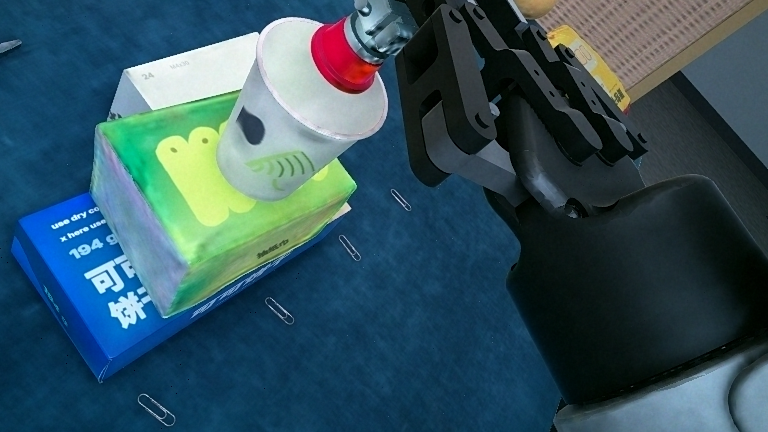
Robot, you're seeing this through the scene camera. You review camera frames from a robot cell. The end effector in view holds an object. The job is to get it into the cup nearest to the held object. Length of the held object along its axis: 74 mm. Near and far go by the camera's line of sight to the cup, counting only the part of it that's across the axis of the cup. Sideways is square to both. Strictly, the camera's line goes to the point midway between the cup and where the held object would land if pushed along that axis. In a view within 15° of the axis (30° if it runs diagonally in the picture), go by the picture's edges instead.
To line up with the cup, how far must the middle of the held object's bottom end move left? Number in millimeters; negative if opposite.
1.1

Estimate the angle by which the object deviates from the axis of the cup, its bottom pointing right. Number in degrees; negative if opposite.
-9

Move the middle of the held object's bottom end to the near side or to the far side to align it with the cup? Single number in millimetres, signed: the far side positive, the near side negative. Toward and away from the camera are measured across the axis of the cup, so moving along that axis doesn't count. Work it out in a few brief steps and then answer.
Bottom at [339, 62], cup at [326, 76]
Gap along the axis ≈ 7.4 mm
Pushed straight in, it lands at [332, 72]
Its miss has a component of 6.7 px to the far side
Scale that way ≈ 1.27 px/mm
Offset = 6.7 / 1.27 = 5.3 mm
So: -5.3
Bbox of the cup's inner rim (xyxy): [262, 21, 384, 134]
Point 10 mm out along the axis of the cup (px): [336, 63]
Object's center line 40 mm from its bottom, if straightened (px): [383, 5]
